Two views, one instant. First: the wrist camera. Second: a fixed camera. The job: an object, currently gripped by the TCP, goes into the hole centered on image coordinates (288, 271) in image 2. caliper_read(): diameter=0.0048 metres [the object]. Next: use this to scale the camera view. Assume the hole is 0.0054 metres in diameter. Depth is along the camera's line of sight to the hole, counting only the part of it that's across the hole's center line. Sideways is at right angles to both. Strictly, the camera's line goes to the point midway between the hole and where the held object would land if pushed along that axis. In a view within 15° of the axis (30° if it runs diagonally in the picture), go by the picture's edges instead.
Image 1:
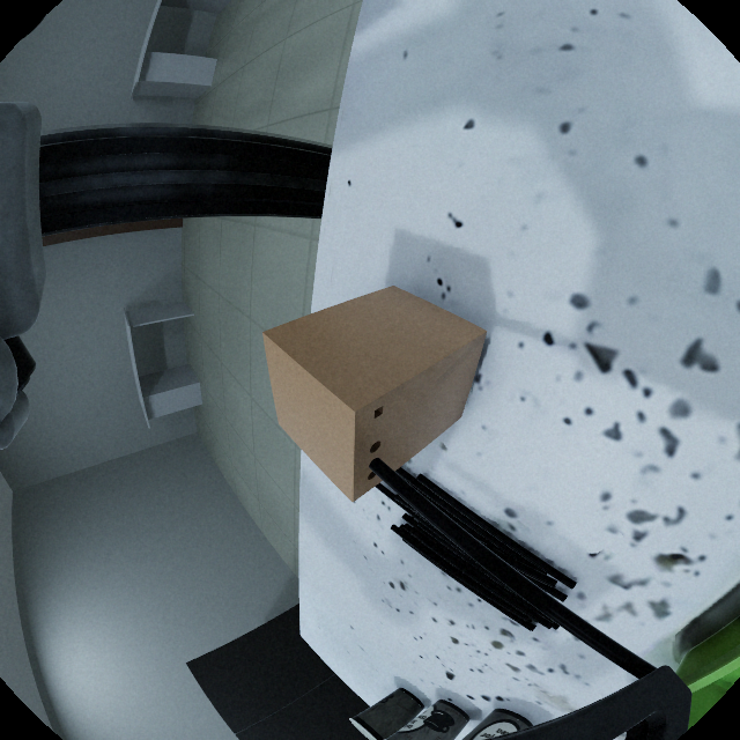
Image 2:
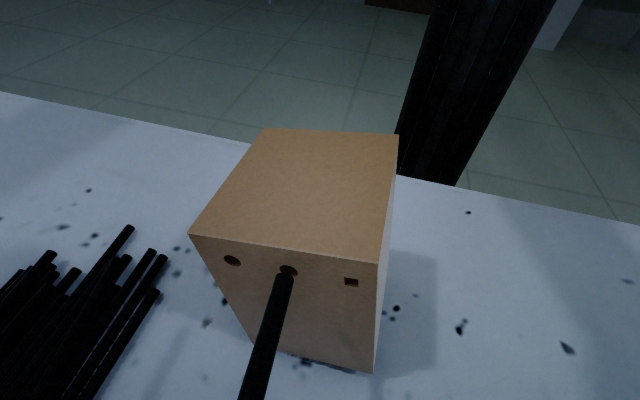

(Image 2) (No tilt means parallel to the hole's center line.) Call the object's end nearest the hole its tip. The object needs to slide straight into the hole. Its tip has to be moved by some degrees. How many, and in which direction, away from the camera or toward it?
7 degrees, toward the camera.

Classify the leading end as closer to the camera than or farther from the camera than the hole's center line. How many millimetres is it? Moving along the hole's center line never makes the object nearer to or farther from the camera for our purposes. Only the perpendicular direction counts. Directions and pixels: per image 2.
closer, 6.9 mm

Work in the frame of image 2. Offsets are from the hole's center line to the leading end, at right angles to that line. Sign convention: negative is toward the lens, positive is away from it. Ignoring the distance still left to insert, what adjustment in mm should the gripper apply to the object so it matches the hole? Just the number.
6.9

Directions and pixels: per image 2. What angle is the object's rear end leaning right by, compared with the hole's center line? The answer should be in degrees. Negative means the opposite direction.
5

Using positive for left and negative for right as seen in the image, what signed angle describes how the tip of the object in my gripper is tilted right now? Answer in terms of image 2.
5°
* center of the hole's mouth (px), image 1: (375, 447)
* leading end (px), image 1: (374, 463)
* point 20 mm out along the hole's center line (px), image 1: (416, 481)
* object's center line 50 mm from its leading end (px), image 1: (491, 562)
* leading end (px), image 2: (284, 278)
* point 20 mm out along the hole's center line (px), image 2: (260, 341)
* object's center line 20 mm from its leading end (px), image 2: (261, 360)
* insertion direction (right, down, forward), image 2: [0.26, -0.68, 0.69]
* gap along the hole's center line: 6.3 mm
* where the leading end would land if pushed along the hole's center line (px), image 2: (292, 258)
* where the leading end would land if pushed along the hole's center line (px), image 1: (362, 452)
